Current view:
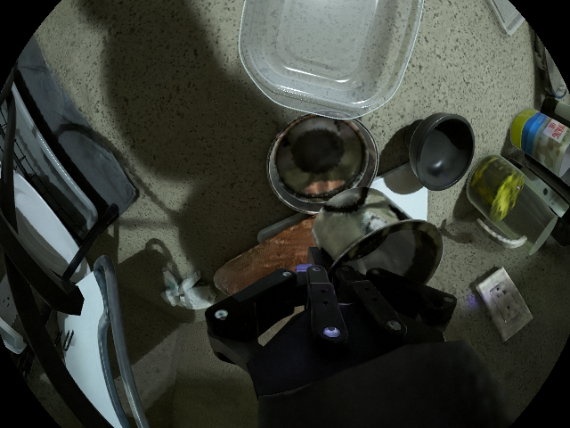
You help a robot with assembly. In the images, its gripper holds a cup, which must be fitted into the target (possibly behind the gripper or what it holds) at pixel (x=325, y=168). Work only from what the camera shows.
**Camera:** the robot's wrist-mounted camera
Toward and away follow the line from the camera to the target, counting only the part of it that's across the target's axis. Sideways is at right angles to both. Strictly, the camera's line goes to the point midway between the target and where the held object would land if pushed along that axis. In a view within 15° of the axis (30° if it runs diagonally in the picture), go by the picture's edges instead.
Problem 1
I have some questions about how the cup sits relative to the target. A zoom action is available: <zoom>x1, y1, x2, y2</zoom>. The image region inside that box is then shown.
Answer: <zoom>180, 70, 430, 320</zoom>
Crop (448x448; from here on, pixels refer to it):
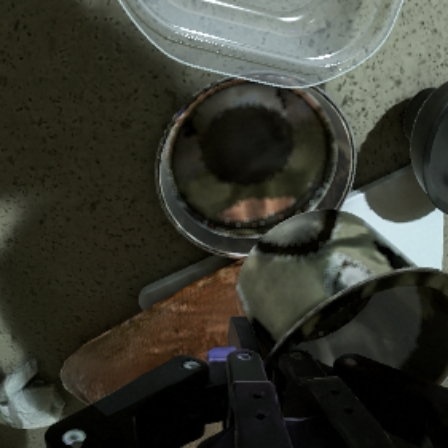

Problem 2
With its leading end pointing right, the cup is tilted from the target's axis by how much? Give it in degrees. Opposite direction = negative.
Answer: -5

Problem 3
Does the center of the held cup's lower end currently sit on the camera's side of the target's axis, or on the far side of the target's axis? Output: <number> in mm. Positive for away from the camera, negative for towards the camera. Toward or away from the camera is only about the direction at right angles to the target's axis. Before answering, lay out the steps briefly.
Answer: Leading end at [312, 280], target at [260, 175]
Gap along the axis ≈ 69.4 mm
Pushed straight in, it lands at [281, 214]
Its miss has a component of 44.5 px away from the camera
Scale that way ≈ 1.28 px/mm
Offset = 44.5 / 1.28 = 34.8 mm
=> 34.8

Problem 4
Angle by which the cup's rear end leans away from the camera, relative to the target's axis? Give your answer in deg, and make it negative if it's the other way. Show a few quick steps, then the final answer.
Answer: If it were straight, the cup would be seen about 46° from end-on
It's seen about 39° from end-on
Its rear end leans 46 - 39 = 7° towards the camera, so its leading end points away from the camera
=> -7

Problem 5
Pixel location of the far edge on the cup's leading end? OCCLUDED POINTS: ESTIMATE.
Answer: [334, 329]

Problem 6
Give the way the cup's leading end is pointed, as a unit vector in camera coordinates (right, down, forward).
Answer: [-0.07, -0.48, 0.88]

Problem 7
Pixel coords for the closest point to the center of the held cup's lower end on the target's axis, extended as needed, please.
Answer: [289, 236]

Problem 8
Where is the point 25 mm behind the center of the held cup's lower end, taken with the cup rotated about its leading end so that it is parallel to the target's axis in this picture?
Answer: [326, 313]
